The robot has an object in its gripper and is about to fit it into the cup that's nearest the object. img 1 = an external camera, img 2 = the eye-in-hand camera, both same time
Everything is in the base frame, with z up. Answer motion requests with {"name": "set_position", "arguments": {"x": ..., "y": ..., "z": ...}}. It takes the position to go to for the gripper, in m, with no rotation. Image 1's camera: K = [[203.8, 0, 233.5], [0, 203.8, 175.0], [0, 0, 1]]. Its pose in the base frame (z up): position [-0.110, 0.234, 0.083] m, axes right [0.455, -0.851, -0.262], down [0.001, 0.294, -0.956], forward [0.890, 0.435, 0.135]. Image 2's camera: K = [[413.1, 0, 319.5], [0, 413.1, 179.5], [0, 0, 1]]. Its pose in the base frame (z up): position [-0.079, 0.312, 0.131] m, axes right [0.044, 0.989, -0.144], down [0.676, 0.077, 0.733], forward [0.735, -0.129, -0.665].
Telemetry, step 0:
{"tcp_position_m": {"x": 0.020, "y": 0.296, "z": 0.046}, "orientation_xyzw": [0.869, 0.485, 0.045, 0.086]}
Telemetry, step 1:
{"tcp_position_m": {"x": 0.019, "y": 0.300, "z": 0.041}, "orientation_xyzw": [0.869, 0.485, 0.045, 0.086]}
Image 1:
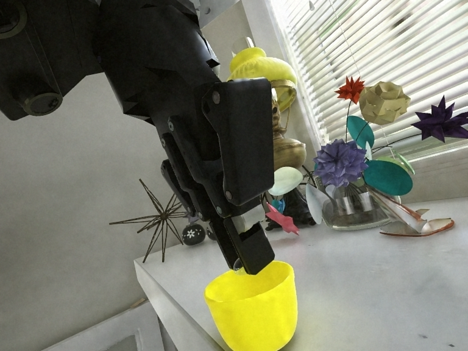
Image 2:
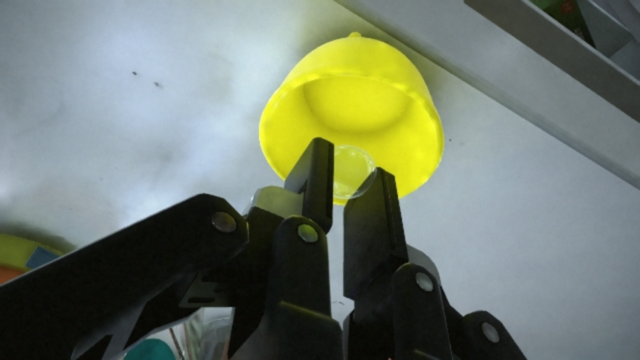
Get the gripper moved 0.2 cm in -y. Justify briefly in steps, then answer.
Now at {"x": 0.019, "y": 0.300, "z": 0.041}
Move by {"x": 0.000, "y": -0.002, "z": 0.000}
x: 0.019 + 0.000 = 0.019
y: 0.300 - 0.002 = 0.298
z: 0.041 + 0.000 = 0.041
Answer: {"name": "set_position", "arguments": {"x": 0.019, "y": 0.298, "z": 0.041}}
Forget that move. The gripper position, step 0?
{"x": 0.020, "y": 0.296, "z": 0.046}
